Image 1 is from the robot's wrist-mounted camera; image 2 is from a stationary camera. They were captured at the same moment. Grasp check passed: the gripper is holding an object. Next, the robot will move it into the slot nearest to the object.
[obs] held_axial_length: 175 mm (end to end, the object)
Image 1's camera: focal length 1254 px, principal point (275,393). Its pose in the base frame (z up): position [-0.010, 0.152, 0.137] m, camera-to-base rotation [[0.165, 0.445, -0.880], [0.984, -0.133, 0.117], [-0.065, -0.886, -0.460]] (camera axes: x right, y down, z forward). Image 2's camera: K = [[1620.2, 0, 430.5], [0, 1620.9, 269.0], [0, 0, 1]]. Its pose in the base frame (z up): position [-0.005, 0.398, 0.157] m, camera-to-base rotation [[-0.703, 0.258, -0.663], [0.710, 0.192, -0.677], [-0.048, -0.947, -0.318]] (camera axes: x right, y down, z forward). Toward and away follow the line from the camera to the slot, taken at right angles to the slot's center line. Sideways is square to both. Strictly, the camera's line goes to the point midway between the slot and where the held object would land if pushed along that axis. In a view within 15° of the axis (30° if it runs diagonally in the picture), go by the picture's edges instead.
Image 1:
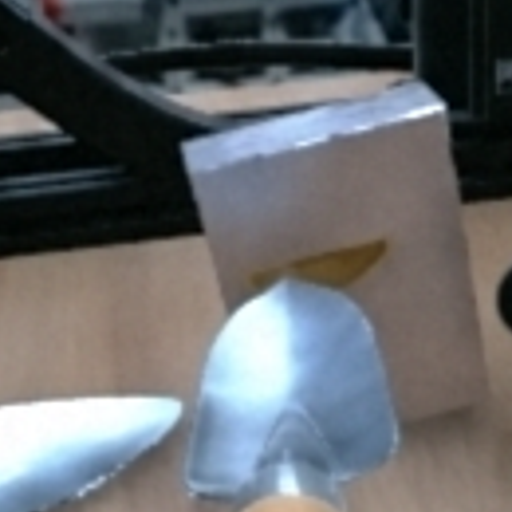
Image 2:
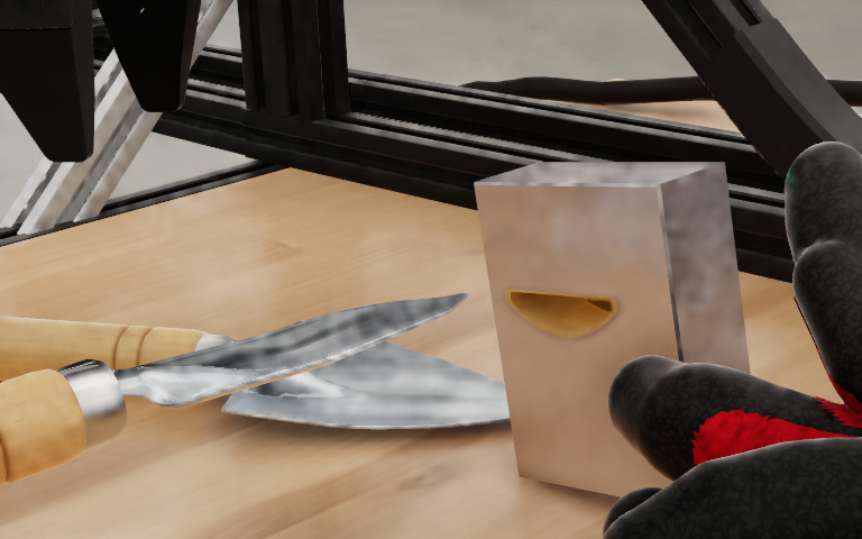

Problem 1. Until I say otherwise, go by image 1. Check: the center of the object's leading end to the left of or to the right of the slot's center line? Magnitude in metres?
0.0065 m left
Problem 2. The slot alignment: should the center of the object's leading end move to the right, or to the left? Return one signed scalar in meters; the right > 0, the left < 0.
0.0065
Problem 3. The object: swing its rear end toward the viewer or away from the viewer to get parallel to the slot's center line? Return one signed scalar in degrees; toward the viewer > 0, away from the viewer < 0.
1
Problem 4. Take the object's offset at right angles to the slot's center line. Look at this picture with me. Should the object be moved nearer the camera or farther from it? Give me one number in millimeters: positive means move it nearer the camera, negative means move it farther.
-9.7 mm
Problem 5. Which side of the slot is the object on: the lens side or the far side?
the lens side
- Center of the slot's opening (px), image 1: (322,275)
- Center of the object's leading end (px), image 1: (287,279)
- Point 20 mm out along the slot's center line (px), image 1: (339,314)
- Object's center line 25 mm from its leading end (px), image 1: (289,343)
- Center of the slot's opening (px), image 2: (561,315)
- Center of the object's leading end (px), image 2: (466,295)
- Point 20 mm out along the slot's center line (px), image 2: (492,342)
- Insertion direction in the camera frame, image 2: [0.73, -0.25, 0.64]
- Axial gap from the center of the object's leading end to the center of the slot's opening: 0.0179 m
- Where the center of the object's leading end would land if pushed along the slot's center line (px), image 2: (528,272)
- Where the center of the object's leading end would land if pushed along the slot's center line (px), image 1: (274,246)
